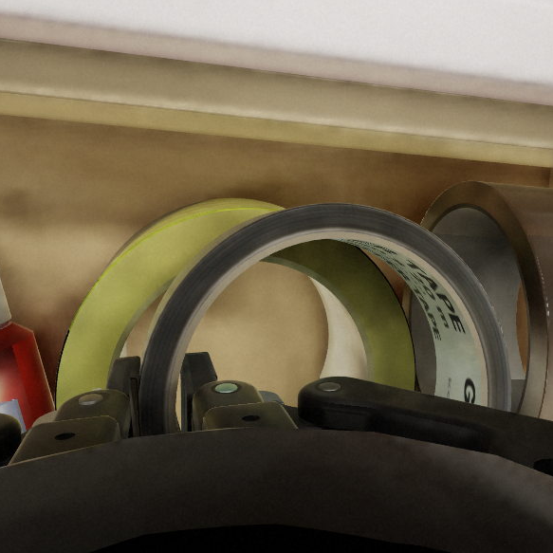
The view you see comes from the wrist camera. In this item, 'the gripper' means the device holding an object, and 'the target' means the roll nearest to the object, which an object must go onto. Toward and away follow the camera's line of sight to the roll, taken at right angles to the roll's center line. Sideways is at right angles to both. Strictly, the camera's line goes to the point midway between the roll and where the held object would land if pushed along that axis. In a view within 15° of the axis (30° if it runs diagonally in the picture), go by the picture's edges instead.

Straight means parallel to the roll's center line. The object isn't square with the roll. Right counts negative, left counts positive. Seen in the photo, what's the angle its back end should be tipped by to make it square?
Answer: 4°
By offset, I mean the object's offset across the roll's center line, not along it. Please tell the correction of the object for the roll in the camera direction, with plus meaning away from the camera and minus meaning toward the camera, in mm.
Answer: +1.4 mm
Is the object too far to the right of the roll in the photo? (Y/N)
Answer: Y
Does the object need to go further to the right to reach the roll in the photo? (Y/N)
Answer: N
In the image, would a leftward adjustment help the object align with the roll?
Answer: Yes
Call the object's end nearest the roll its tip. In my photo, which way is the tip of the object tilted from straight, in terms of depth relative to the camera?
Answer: Away from the camera
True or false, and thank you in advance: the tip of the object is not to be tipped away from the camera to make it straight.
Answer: True
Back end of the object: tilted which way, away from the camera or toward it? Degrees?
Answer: Toward the camera, 6°
